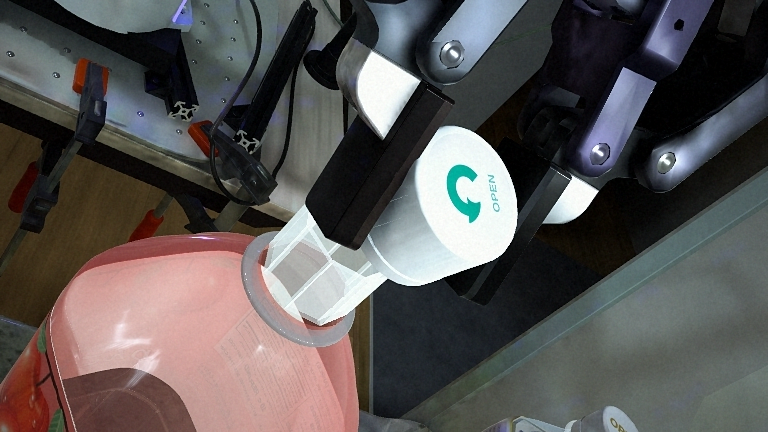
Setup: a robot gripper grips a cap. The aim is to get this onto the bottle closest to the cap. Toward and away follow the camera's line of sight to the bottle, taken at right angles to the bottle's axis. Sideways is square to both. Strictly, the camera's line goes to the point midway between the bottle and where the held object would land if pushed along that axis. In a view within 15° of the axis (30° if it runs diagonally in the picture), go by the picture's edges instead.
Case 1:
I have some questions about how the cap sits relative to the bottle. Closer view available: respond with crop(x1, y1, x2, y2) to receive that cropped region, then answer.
crop(220, 60, 510, 350)
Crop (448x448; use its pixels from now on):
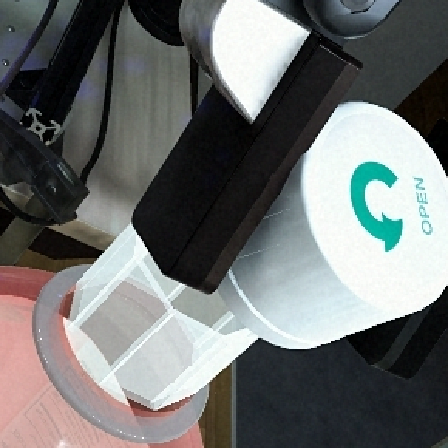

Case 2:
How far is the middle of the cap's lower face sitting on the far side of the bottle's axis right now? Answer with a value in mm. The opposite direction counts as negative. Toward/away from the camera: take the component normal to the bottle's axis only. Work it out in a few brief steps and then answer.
Leading end at (283, 248), bottle at (204, 269)
Gap along the axis ≈ 8.5 mm
Pushed straight on, it lands at (250, 278)
Its miss has a component of 26.7 px away from the camera
Scale that way ≈ 3.79 px/mm
Offset = 26.7 / 3.79 = 7.0 mm
Answer: 7.0

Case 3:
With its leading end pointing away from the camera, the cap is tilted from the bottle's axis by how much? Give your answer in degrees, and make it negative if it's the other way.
16

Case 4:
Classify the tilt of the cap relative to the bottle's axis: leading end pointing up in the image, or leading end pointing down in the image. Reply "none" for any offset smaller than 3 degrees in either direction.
up
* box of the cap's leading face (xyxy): [199, 150, 359, 349]
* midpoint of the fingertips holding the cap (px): (267, 307)
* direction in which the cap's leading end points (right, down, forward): [-0.60, 0.27, 0.75]
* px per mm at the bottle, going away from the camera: 3.9
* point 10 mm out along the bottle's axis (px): (244, 231)
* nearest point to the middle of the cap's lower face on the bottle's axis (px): (238, 237)
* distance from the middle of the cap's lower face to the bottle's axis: 9.1 mm
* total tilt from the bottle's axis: 21 degrees
